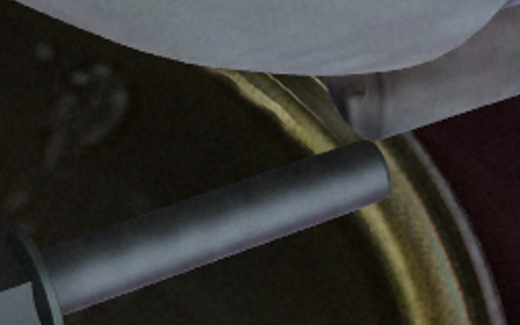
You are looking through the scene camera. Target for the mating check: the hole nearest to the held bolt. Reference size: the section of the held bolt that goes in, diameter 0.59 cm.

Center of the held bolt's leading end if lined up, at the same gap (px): [328, 72]
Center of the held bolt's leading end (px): [377, 167]
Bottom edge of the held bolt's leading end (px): [388, 198]
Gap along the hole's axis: 1.9 mm

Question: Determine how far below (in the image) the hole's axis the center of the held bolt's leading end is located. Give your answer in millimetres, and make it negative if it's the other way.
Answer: 9.9

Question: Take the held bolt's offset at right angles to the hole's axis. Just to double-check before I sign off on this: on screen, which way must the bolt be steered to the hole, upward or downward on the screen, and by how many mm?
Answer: Upward, 9.9 mm
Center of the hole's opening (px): [346, 66]
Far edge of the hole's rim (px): [334, 71]
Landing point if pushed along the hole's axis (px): [395, 161]
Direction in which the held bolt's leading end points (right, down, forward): [0.88, -0.31, 0.36]

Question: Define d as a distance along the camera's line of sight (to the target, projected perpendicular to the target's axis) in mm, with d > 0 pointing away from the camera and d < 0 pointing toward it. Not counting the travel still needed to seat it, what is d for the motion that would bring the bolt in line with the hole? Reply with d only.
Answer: 4.0

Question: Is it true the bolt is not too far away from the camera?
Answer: Yes
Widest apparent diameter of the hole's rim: 69 px
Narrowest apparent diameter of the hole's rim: 25 px
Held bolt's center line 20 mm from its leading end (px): [182, 236]
